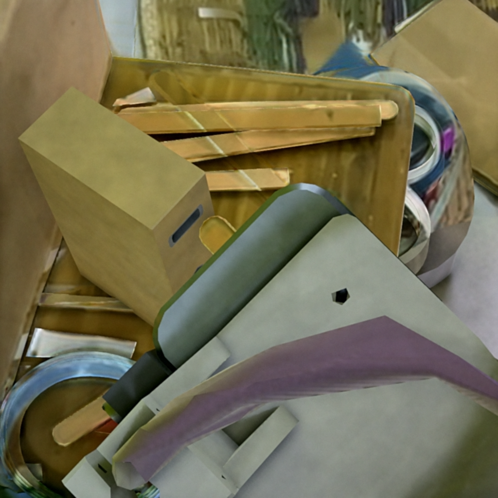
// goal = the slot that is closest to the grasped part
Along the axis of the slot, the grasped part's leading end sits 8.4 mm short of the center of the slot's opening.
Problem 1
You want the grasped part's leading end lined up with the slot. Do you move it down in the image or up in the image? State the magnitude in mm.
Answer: 4 mm down
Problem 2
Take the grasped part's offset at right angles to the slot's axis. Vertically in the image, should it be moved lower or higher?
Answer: Lower
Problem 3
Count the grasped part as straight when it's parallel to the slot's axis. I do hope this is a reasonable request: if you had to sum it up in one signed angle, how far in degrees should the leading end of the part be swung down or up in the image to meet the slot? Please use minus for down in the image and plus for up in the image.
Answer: -12°
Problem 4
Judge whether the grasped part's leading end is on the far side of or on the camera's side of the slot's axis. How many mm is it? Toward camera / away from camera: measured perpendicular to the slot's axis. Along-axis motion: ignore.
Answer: 9 mm to the camera's side
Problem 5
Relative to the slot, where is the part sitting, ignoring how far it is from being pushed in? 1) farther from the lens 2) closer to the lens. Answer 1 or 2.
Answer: 2
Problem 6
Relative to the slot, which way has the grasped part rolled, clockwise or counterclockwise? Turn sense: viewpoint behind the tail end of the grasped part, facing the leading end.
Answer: Counterclockwise
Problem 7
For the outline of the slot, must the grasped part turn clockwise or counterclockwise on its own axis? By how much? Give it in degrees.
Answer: 26° clockwise
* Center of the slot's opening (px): (186, 225)
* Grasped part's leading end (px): (204, 221)
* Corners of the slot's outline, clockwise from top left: (198, 207), (200, 215), (173, 244), (171, 236)
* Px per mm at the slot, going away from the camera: 1.4
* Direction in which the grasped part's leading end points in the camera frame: [-0.65, -0.68, 0.34]
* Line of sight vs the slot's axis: 65°
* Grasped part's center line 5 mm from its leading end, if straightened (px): (217, 230)
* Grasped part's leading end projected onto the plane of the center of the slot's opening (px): (183, 207)
